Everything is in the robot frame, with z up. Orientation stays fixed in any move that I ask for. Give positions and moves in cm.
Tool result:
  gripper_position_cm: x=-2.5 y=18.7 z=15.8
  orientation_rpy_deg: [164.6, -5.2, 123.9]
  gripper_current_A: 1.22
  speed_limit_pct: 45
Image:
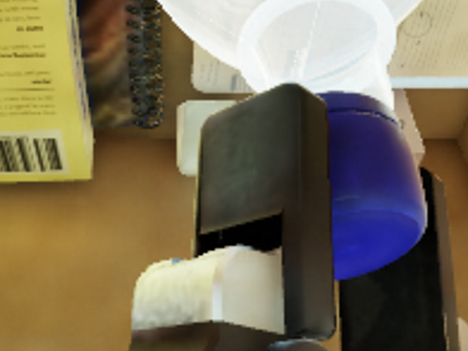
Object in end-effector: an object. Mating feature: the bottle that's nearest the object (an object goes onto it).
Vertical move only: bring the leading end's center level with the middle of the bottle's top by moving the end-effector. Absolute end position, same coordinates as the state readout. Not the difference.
x=-2.5 y=18.7 z=15.3
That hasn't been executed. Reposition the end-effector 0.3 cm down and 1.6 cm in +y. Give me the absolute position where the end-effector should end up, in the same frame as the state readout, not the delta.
x=-2.5 y=20.3 z=15.5
